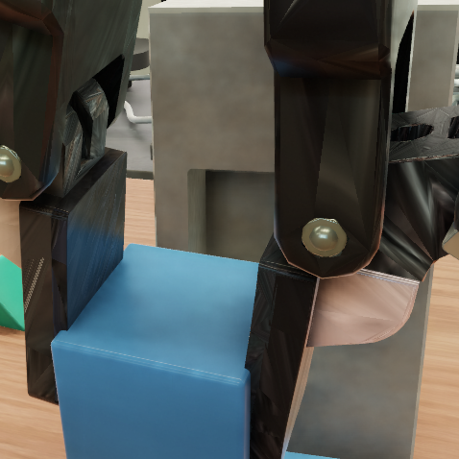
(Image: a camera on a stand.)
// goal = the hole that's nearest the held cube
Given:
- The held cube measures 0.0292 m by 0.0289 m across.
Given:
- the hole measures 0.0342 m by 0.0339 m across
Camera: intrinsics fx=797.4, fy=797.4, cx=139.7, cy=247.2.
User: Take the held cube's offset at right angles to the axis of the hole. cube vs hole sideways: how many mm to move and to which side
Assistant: 4.4 mm, right

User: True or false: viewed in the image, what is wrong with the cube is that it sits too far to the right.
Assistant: False

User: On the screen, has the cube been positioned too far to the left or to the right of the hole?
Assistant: It has been positioned too far to the left.

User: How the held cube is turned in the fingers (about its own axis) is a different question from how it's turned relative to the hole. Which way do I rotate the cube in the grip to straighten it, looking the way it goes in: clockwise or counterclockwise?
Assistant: clockwise

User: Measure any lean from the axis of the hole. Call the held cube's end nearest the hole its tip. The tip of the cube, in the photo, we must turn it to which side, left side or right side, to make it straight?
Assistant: left

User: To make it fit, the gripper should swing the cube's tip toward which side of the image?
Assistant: Left

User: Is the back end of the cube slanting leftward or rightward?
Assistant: It slants leftward.

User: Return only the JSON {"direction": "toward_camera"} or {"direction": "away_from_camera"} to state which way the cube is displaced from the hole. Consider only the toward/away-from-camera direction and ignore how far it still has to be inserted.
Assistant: {"direction": "away_from_camera"}

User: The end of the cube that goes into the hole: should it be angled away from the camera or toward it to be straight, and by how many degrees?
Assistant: Away from the camera, 10°

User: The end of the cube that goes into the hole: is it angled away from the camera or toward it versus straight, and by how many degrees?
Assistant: Toward the camera, 10°

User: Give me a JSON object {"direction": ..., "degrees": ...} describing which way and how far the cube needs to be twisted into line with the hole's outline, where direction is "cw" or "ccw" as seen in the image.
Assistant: {"direction": "ccw", "degrees": 2}

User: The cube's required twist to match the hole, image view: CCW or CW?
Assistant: CCW
